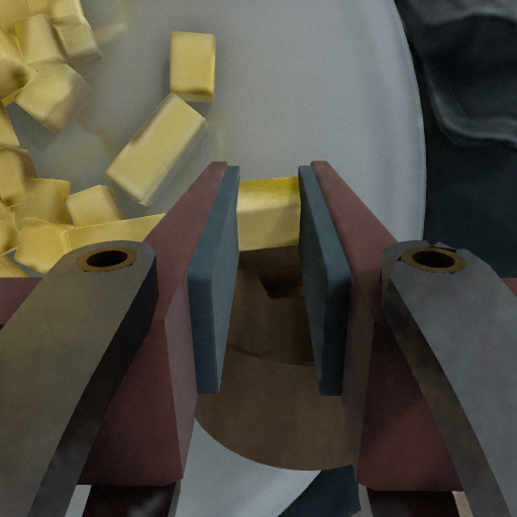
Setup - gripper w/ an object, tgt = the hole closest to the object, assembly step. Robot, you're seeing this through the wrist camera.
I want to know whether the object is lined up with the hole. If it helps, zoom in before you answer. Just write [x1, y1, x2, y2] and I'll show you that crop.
[100, 110, 360, 370]
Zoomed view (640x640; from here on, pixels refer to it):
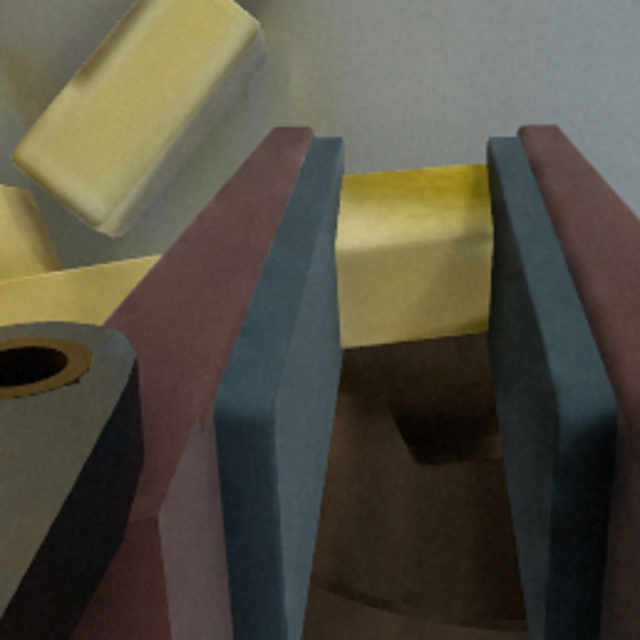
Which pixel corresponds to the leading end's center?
(405, 303)
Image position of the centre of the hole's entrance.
(498, 415)
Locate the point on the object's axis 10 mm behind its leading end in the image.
(409, 218)
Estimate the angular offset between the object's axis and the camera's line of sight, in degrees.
53.4°
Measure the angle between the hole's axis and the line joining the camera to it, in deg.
59.6°
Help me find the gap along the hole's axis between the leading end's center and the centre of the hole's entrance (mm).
9.8 mm
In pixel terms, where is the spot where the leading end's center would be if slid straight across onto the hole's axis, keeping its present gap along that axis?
(505, 328)
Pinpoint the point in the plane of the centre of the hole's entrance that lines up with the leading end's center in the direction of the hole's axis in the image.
(402, 387)
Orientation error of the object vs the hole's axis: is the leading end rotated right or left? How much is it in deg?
Left, 1.3°
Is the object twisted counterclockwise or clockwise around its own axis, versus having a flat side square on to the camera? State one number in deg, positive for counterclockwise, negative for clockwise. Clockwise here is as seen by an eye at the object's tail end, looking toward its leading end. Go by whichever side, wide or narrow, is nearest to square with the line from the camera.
+14.5
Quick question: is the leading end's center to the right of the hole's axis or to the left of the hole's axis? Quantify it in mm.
Left, 10.0 mm
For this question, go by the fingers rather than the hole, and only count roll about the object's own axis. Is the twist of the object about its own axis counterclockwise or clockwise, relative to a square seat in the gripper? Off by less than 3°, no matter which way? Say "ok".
Counterclockwise
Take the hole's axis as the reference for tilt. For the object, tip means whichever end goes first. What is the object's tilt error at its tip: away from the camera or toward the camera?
The tip is off by 11.7° away from the camera.
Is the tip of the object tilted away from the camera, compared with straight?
Yes
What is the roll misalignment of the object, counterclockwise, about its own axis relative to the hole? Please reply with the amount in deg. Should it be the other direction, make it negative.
-1.3
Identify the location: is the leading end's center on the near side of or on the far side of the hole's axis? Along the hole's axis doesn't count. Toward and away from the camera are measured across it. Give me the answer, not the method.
Far side
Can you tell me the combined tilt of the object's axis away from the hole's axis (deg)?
11.8°
